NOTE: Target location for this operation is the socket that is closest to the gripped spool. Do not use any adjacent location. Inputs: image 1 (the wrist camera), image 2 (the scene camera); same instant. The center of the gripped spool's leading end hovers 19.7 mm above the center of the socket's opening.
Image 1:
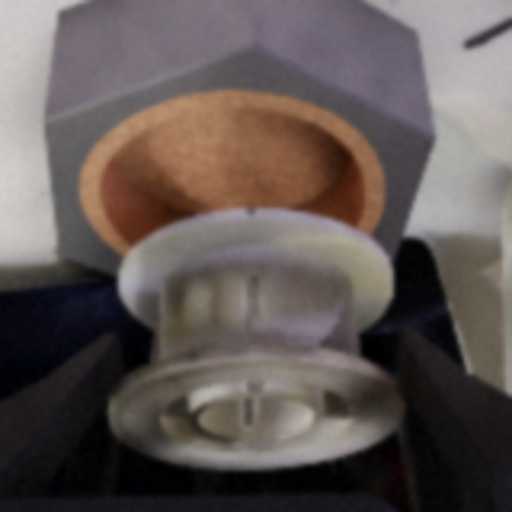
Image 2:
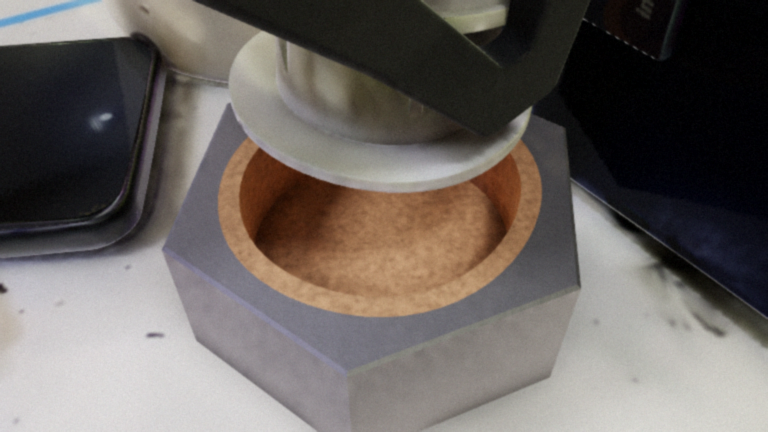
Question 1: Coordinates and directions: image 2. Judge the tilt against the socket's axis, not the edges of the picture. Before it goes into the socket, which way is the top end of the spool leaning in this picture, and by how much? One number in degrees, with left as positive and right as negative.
-5.0°

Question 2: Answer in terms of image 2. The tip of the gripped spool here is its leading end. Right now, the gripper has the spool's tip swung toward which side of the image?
Left

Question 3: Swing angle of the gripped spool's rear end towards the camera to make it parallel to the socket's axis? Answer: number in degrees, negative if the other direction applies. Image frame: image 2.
+1.2

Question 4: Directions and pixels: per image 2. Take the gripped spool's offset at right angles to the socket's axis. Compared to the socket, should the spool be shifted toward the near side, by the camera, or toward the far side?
Toward the near side, 5 mm.

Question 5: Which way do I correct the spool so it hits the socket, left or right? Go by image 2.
left
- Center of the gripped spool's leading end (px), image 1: (258, 284)
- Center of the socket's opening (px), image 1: (235, 202)
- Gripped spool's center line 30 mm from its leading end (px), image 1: (258, 418)
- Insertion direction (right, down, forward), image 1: [-0.03, -0.80, 0.59]
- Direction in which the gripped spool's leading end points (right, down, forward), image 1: [-0.01, -0.85, 0.52]
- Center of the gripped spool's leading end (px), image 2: (383, 89)
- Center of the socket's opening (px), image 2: (380, 181)
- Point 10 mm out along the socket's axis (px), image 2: (380, 145)
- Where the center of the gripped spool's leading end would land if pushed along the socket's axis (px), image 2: (383, 164)
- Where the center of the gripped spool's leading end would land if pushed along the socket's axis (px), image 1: (255, 210)

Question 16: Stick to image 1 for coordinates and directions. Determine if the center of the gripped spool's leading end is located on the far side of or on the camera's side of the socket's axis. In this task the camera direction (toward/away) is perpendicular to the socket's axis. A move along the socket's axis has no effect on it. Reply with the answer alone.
Far side

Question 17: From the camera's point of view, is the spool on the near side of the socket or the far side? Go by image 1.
The far side.
